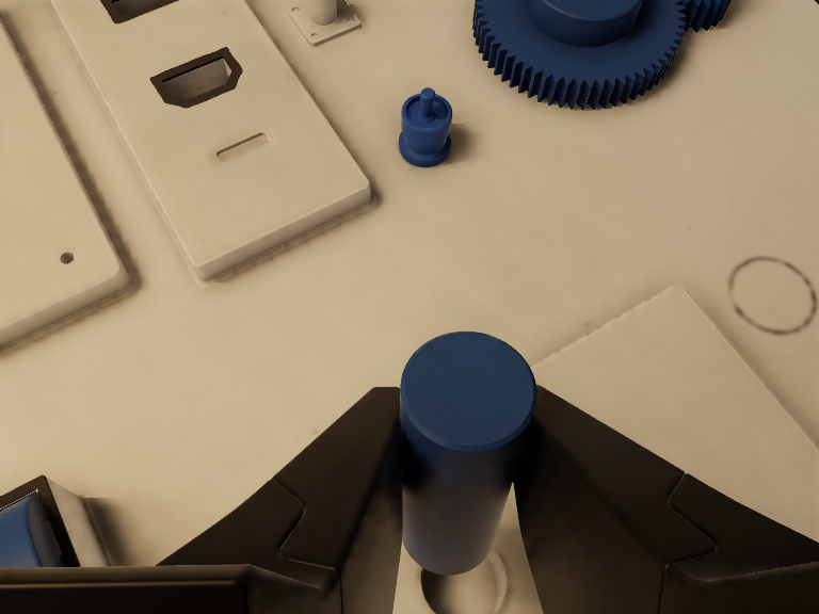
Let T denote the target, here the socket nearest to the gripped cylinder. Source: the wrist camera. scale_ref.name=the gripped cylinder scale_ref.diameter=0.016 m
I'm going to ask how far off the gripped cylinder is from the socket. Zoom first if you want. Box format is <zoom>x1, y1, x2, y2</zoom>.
<zoom>300, 304, 610, 614</zoom>
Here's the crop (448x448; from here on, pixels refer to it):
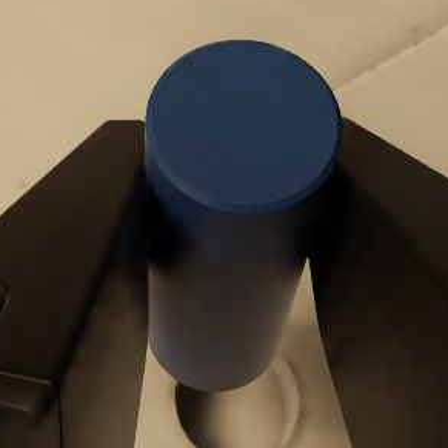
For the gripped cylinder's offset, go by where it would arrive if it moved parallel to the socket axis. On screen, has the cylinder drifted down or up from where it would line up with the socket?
Up
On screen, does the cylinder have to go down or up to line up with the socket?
Down
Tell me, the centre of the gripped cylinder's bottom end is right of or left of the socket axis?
left
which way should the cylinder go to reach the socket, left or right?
right
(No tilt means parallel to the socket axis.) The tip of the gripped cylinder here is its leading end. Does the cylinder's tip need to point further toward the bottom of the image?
No
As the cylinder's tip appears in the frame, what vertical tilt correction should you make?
Tip tilted up
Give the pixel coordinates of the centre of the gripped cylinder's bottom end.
(213, 323)
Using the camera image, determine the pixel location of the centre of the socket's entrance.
(236, 398)
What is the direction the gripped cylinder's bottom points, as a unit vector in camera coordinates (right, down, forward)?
[-0.01, 0.57, 0.82]
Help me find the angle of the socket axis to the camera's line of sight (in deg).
8
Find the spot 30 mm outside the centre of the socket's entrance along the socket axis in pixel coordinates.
(259, 366)
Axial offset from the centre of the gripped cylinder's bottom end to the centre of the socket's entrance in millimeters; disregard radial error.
Unclear when looking along the axis: probably 23 to 40 mm. A side view would settle it.
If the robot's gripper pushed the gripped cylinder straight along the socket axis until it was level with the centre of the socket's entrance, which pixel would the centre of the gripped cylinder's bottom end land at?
(200, 359)
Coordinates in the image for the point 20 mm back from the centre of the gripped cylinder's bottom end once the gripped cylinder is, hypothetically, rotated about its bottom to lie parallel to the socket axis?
(226, 287)
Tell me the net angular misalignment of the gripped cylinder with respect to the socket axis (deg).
9
